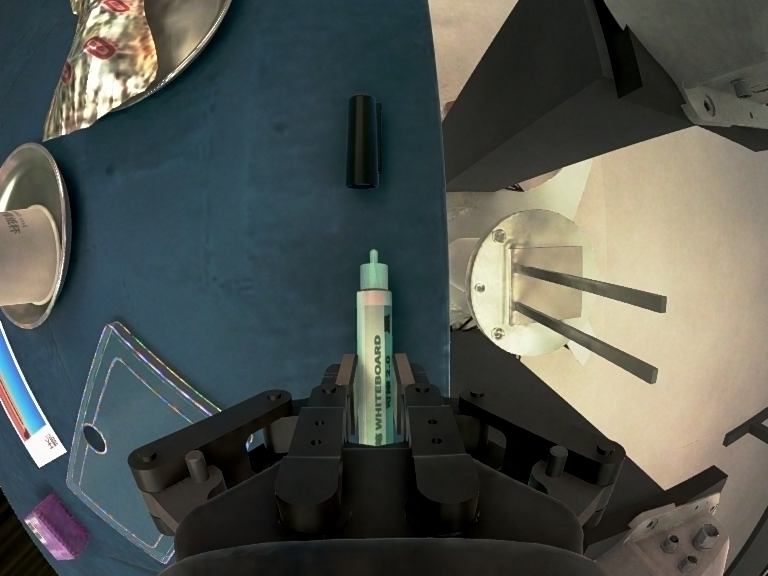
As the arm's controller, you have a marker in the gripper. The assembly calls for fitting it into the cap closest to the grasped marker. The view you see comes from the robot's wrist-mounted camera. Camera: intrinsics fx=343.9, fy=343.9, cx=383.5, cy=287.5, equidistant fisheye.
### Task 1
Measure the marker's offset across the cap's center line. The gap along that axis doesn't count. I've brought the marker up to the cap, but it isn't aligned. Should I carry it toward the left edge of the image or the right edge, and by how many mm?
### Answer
The left edge, 5.3 mm
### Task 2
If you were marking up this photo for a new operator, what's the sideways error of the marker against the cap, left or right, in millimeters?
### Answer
Right, 5.3 mm
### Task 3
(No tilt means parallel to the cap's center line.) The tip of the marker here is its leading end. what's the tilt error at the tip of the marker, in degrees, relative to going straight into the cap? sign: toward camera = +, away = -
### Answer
-15°
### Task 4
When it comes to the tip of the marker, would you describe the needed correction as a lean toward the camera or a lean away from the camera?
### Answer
Toward
